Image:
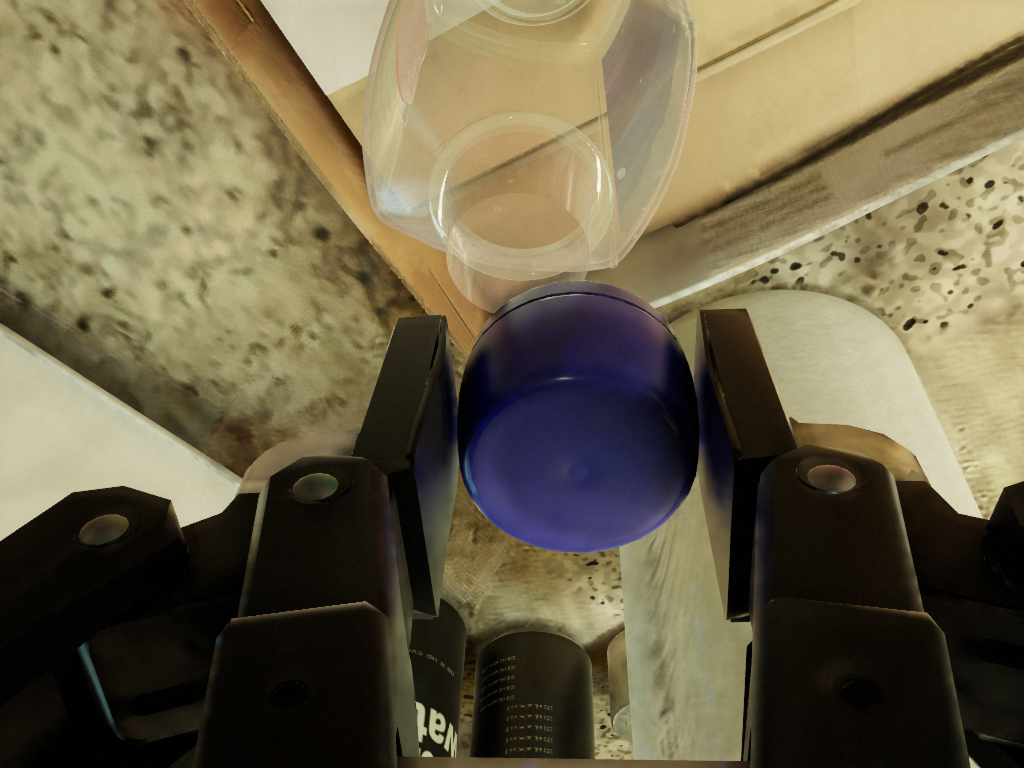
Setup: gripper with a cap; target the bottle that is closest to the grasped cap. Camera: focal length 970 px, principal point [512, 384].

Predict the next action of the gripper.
Swing the cap's tail end 5° away from the viewer, pivoting on its leading end. Move the cap 9 mm to the left and 3 mm toward the viewer. Then slide it straight on.
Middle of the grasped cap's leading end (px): [575, 372]
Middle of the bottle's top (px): [517, 258]
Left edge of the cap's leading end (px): [468, 371]
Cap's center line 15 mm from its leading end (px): [577, 438]
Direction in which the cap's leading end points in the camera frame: [0.04, -0.56, 0.83]
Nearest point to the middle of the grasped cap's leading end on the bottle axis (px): [512, 357]
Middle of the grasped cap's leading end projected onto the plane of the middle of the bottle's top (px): [572, 273]
